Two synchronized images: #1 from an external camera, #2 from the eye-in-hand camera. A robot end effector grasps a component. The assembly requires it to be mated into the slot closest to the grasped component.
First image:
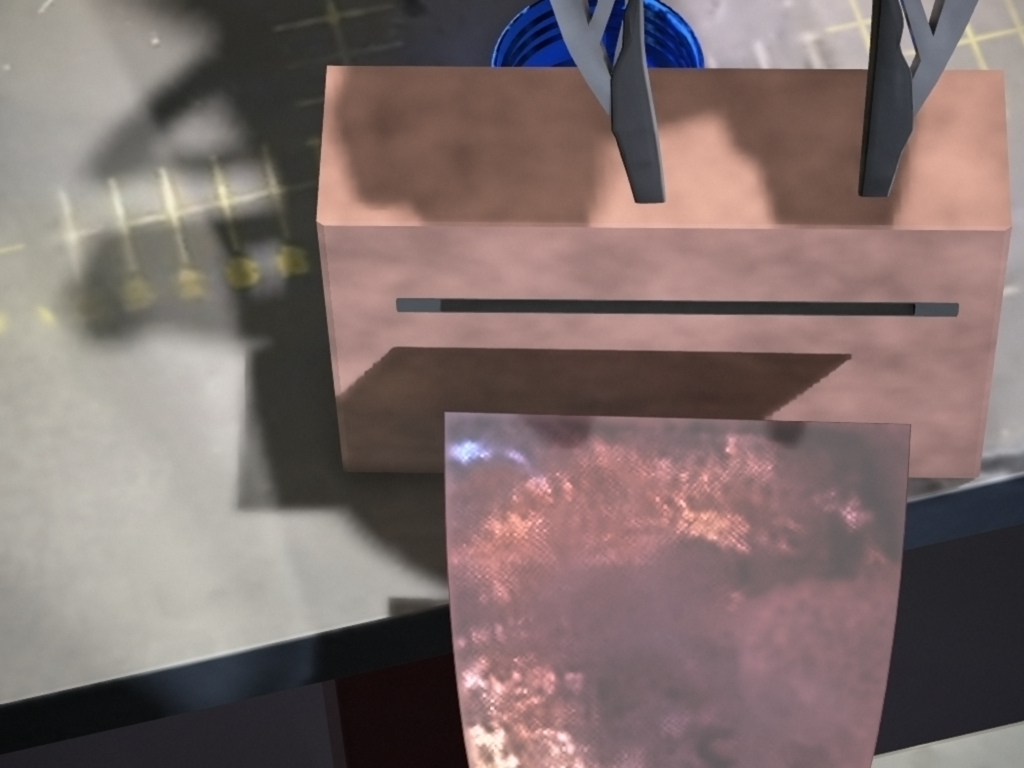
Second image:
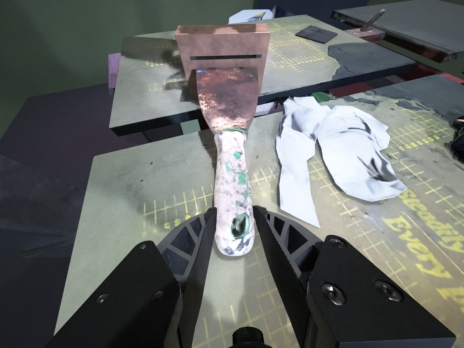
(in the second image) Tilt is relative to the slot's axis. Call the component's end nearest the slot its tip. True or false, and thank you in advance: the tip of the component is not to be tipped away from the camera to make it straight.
False

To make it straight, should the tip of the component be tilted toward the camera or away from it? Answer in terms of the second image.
The tip should be tilted 11° away from the camera.

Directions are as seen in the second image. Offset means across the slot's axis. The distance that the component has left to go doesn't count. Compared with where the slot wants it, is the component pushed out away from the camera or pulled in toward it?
Pushed out

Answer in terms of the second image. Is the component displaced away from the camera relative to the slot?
Yes

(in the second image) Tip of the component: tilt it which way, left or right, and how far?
2° to the left

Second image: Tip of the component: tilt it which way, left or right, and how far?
2° to the left
